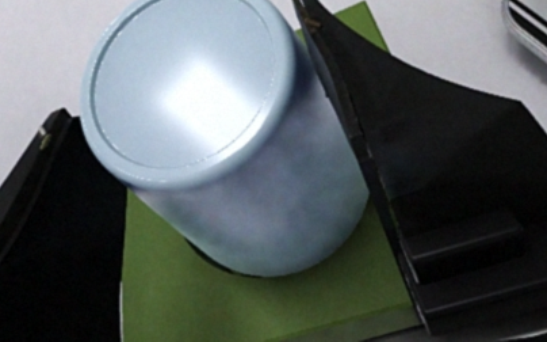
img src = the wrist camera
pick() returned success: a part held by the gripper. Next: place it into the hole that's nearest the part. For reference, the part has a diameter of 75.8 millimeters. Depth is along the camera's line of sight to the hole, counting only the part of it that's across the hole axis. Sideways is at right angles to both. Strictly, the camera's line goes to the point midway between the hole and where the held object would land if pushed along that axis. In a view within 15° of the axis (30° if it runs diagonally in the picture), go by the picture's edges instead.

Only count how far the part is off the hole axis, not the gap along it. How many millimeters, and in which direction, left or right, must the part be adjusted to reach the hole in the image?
1 mm, left

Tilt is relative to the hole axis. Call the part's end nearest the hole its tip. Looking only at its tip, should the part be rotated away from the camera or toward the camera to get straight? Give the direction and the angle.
Toward the camera, 10.8°

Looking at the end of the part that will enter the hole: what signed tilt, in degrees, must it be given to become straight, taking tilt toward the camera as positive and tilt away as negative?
10.8°

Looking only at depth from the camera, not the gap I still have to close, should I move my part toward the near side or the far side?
Toward the far side.

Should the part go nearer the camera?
No

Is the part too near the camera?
Yes
